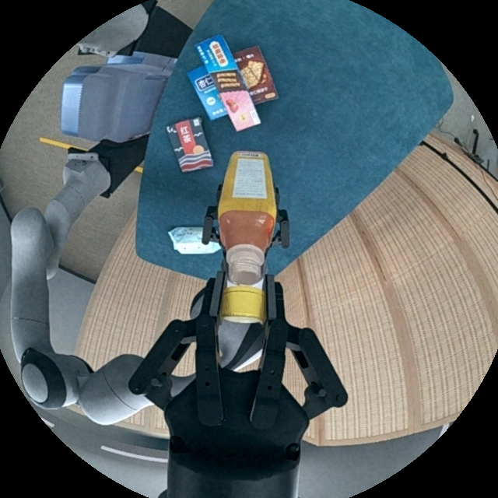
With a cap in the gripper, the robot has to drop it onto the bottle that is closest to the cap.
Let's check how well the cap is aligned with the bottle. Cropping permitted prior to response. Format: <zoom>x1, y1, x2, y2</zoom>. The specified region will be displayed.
<zoom>200, 230, 300, 330</zoom>
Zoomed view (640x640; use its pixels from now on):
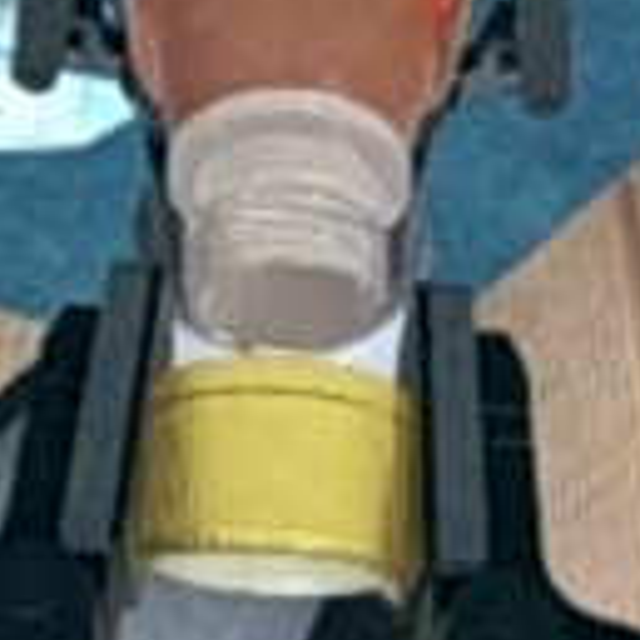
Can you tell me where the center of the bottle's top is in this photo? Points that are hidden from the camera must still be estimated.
(284, 310)
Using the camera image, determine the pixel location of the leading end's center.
(282, 398)
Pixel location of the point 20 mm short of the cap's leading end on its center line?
(272, 563)
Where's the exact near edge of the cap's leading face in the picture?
(283, 352)
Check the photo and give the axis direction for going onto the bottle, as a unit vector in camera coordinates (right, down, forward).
[0.02, -0.77, 0.64]
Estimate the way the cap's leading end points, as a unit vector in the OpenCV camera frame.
[0.05, -0.85, 0.53]
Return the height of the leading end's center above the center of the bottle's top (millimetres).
14 mm
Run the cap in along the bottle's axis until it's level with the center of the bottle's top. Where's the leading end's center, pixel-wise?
(285, 299)
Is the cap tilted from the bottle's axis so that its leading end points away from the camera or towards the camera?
towards
